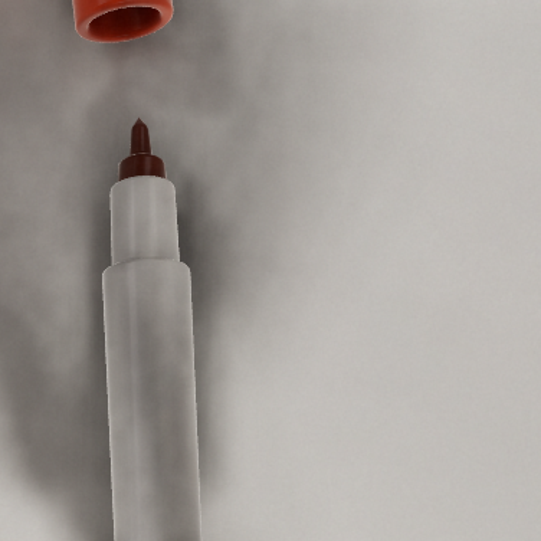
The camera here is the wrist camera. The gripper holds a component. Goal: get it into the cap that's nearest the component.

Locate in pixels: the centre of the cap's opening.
[124, 23]
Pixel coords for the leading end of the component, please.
[139, 116]
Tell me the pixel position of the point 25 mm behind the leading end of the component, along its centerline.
[145, 265]
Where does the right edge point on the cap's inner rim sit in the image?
[160, 17]
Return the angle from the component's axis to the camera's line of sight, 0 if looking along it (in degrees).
63.2
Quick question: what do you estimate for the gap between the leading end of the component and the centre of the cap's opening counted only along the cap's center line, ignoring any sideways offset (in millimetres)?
14
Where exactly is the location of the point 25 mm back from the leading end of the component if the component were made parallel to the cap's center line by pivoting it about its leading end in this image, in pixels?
[159, 270]
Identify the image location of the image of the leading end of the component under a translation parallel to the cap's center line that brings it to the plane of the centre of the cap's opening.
[126, 22]
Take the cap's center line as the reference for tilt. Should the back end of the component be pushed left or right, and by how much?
Right, 5.0°
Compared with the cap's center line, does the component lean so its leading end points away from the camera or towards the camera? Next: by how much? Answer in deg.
12.8° away
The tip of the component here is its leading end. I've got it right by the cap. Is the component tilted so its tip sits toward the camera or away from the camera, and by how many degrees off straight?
Tip away from the camera, 12.8°
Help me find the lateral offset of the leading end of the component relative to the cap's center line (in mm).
1
